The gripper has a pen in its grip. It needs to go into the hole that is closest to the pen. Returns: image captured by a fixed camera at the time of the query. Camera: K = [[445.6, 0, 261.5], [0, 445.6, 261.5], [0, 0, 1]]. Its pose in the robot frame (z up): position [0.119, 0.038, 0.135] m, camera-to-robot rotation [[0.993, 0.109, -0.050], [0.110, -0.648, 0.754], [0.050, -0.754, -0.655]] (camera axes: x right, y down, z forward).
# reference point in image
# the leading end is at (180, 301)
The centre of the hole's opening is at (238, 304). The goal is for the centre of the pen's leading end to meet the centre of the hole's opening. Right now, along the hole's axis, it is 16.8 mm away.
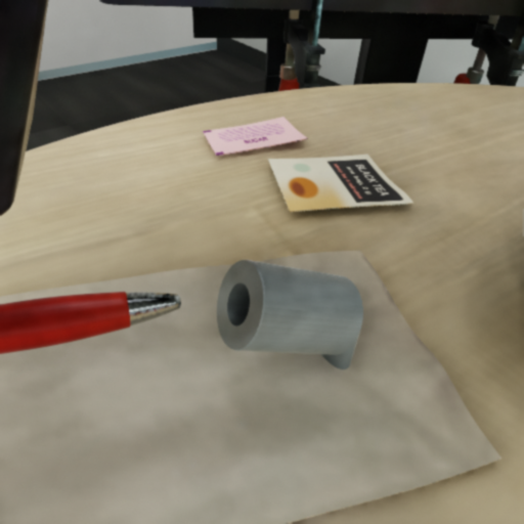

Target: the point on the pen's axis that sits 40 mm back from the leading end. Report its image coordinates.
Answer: (30, 324)
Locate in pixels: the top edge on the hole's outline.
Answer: (240, 282)
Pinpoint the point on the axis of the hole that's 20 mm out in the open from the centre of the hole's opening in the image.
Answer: (177, 297)
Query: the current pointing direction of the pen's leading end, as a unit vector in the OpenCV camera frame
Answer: [0.93, -0.12, 0.34]
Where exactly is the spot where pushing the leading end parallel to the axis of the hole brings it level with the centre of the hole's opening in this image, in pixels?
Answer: (229, 306)
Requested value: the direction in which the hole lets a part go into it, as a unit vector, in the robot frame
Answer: [0.81, 0.41, -0.42]
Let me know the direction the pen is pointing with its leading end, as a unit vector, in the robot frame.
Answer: [0.89, 0.44, -0.08]
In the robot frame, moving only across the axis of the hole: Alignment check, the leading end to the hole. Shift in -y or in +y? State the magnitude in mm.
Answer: -y, 2 mm
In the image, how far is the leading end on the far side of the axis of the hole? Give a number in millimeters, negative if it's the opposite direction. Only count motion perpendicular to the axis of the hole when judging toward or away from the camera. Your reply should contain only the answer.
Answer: 5
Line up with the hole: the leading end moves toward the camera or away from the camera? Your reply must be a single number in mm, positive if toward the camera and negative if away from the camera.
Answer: 5
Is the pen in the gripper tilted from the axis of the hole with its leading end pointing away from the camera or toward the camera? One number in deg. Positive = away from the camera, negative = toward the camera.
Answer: -14
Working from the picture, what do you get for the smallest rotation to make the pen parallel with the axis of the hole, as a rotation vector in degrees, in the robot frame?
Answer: [-9, 18, 0]
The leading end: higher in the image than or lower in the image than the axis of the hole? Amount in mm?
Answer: lower, 1 mm
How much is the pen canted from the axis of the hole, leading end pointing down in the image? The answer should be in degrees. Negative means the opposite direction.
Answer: -15
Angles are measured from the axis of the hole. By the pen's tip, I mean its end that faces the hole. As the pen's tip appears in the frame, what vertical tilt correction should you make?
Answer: Tip tilted down
